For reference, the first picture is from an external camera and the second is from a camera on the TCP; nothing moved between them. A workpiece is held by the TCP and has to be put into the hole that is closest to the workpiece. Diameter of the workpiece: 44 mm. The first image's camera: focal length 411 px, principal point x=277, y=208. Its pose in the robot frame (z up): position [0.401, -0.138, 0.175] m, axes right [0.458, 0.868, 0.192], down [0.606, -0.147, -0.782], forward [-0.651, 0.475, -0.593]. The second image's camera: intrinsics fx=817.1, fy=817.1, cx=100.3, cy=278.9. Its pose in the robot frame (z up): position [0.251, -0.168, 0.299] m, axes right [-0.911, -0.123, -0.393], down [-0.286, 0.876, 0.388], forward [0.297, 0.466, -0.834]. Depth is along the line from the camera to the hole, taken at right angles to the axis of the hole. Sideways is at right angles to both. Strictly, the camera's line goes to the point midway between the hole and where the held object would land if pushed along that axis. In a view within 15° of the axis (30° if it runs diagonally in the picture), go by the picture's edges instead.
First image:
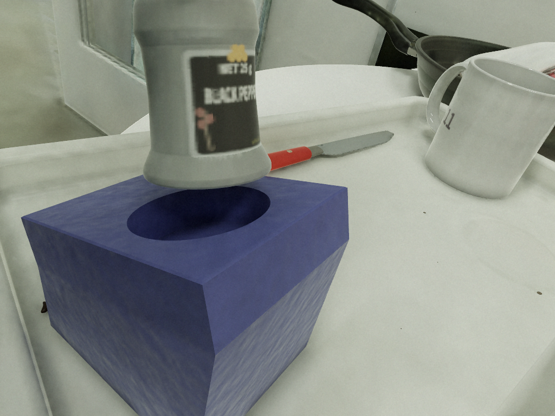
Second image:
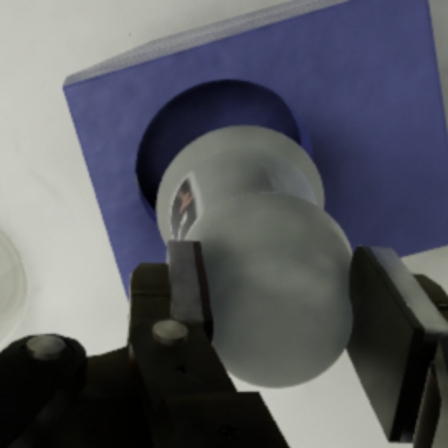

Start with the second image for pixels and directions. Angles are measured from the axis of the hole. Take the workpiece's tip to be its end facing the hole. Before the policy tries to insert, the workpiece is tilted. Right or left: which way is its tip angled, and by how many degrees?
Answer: Right, 3 degrees
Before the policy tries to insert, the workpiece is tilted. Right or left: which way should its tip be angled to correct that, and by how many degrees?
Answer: Left, 3 degrees
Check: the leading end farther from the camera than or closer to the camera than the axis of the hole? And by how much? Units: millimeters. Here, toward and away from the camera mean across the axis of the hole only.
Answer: 7 mm farther
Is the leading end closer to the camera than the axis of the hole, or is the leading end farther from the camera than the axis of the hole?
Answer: farther
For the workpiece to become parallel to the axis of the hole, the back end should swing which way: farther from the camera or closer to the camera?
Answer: closer
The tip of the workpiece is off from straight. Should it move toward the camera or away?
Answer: away
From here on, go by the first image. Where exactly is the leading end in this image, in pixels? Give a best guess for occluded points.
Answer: x=209, y=171
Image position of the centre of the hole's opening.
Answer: x=200, y=208
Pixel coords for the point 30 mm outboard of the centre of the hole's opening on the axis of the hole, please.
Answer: x=185, y=122
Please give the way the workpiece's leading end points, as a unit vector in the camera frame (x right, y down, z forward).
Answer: [0.02, 0.94, 0.34]
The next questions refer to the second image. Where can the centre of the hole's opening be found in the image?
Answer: x=224, y=169
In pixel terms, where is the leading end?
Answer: x=238, y=205
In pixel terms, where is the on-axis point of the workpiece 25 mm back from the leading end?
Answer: x=250, y=240
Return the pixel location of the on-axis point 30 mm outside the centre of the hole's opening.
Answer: x=239, y=198
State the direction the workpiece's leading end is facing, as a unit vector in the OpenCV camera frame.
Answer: [0.04, -0.43, 0.90]
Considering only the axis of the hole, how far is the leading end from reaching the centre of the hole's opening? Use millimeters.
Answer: 11 mm
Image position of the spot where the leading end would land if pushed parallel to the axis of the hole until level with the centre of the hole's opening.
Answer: x=233, y=194
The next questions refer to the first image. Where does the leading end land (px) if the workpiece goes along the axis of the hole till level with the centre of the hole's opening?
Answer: x=213, y=201
